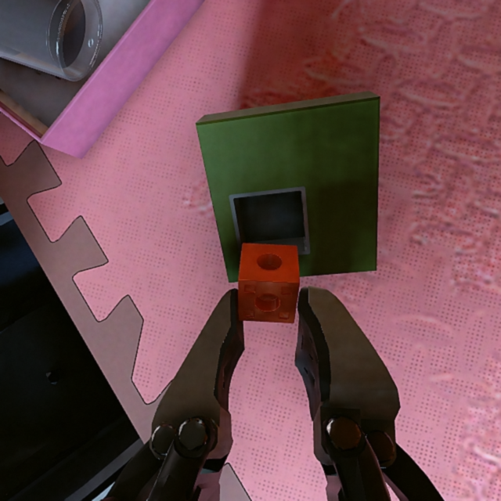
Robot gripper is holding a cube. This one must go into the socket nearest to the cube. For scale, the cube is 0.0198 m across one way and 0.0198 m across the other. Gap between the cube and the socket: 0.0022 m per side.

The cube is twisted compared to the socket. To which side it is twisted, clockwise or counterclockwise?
Clockwise
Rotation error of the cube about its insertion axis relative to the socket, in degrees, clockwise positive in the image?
+10.3
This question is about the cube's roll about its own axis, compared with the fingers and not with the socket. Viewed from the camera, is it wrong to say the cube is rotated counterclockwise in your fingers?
Yes
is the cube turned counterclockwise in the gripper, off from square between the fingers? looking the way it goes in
no
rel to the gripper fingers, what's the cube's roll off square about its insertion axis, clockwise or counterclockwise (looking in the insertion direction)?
clockwise
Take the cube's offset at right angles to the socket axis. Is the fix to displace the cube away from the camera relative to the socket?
No
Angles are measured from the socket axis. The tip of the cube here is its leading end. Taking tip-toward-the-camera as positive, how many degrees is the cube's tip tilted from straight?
9.1 degrees
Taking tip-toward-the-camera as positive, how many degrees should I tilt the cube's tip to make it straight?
-9.1 degrees
